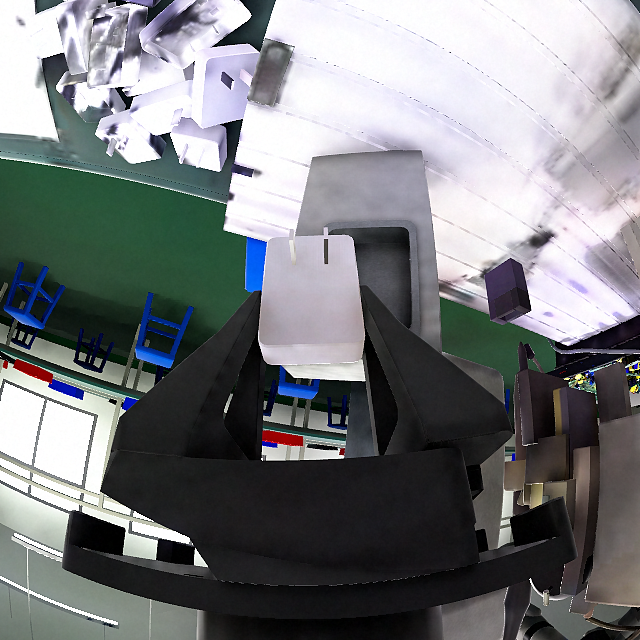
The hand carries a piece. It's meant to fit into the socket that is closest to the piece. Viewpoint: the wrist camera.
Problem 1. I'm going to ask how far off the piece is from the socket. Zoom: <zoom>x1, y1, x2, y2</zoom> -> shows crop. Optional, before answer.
<zoom>80, 90, 440, 450</zoom>
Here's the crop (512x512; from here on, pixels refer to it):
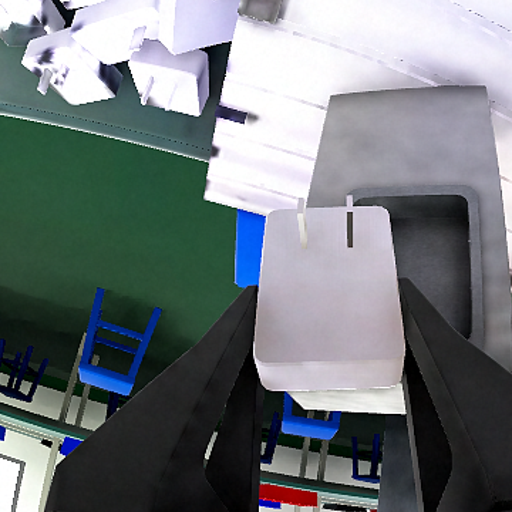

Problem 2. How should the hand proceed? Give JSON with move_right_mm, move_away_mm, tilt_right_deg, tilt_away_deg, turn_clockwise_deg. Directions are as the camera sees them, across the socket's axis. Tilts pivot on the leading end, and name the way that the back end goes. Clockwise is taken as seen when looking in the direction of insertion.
{"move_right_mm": 26.5, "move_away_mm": 13.7, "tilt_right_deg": -12, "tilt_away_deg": -3, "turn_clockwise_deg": 9}

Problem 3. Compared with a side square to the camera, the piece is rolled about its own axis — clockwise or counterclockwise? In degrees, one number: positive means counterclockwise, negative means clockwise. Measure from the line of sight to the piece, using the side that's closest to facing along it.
-2
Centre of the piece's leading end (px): (329,305)
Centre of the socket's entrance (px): (406,261)
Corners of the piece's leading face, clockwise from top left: (271,239), (386,235), (403,387), (259,392)
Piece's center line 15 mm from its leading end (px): (327,273)
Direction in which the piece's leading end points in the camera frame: [0.02, 0.53, 0.85]
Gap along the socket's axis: 11 mm
